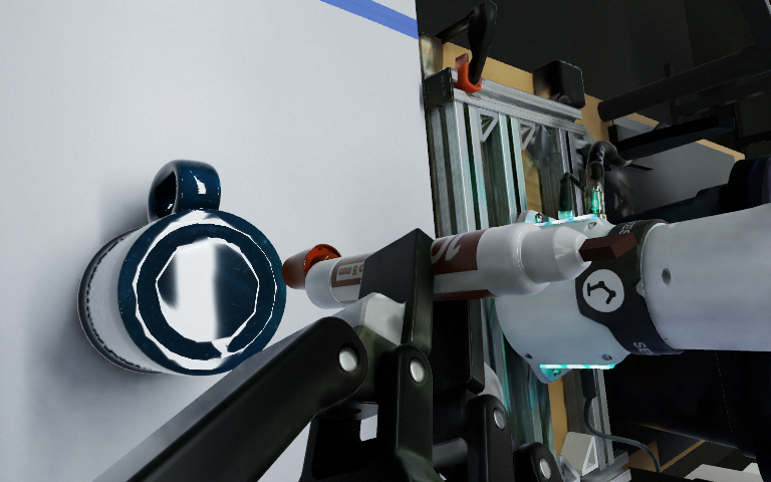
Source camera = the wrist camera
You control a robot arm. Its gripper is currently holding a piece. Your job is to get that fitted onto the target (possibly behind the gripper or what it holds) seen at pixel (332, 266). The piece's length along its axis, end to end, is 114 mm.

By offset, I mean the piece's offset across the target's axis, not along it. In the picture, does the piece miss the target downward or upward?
It misses downward in the picture.

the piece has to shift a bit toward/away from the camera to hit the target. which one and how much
away, 5.3 mm

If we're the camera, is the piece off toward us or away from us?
toward us
